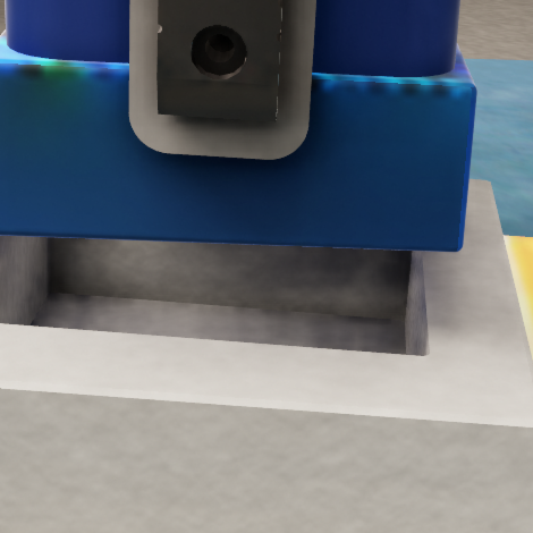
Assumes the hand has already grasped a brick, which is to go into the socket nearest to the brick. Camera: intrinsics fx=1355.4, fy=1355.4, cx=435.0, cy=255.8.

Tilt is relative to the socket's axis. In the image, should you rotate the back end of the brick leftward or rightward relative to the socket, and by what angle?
Rightward, 1.6°
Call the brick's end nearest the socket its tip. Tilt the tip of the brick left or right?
Left
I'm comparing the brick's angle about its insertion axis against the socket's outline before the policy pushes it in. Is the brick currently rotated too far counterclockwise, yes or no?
Yes.
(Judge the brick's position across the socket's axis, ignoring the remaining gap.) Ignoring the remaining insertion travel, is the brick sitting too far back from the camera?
Yes.
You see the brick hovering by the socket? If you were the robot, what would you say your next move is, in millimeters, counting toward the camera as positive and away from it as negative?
+1.9 mm
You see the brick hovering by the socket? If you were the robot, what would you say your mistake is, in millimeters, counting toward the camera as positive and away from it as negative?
-1.9 mm
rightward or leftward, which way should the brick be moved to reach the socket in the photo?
leftward
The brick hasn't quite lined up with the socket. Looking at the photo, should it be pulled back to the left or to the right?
It should be pulled back to the left.
